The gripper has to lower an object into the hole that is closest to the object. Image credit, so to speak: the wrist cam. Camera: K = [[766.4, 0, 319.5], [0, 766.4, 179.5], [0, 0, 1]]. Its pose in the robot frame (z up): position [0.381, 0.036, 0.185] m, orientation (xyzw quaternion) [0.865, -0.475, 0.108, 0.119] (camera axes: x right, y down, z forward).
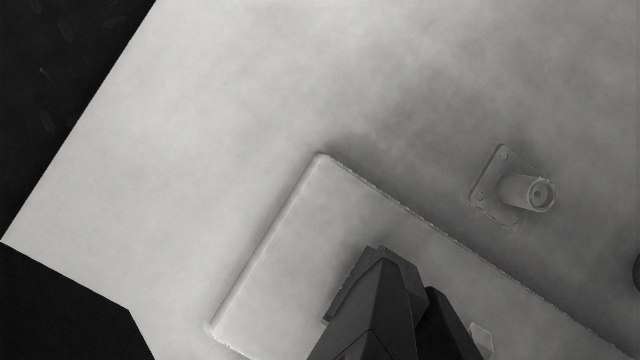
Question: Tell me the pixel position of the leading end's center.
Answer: (358, 285)

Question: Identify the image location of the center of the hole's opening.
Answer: (354, 294)

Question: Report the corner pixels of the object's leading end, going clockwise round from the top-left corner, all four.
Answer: (366, 245), (388, 258), (349, 325), (326, 312)

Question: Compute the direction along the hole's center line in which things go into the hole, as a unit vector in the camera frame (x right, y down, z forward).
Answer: [-0.30, -0.10, 0.95]

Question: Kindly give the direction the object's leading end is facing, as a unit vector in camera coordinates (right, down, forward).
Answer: [-0.30, -0.10, 0.95]

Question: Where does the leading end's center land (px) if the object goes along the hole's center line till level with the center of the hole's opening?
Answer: (354, 282)

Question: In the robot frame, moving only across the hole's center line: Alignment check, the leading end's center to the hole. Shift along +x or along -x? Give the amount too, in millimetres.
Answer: -x, 2.4 mm

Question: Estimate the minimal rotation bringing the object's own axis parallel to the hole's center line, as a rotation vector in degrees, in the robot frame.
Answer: [0, 0, 0]

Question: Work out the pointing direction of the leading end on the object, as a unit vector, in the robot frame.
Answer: [-0.01, 0.00, -1.00]

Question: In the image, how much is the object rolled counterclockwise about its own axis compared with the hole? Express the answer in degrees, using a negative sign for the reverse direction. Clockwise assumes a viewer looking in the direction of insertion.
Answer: 1

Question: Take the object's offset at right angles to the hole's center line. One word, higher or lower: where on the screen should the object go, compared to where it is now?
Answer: lower

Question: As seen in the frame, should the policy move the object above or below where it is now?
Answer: Below
